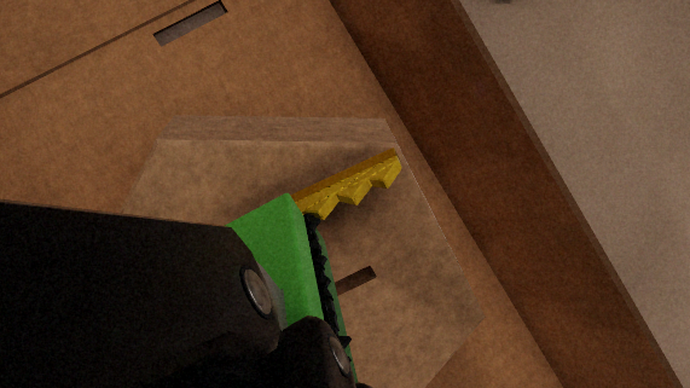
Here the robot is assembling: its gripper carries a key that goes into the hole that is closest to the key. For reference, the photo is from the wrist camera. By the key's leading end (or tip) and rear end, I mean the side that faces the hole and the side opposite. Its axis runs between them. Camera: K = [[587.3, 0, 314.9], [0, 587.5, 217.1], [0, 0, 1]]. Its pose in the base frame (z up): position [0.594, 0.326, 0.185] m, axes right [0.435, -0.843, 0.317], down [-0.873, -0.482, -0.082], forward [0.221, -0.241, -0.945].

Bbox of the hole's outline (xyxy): [183, 265, 377, 365]
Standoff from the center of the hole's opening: 0.0044 m
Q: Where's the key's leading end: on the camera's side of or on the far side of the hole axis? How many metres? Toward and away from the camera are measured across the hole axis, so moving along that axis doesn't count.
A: Camera's side, 0.0312 m
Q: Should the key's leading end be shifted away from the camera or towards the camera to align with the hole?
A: Away
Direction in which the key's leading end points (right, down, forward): [-0.02, -0.57, 0.82]
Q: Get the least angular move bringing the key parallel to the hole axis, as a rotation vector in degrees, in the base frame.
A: [-4, 9, -3]
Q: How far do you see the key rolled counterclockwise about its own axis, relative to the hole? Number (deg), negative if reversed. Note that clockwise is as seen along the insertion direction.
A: -1
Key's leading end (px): [285, 203]
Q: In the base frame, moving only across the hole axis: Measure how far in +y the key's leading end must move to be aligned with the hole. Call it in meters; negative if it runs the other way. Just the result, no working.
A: -0.0145
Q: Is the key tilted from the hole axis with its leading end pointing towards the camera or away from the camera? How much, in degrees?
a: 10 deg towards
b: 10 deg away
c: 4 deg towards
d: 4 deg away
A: a
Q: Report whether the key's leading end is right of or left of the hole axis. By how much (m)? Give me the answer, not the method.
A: Right, 0.0002 m
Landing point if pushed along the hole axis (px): [286, 195]
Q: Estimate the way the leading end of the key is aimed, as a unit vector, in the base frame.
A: [0.67, 0.09, -0.74]
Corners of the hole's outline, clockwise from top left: [183, 354], [370, 265], [377, 277], [192, 365]
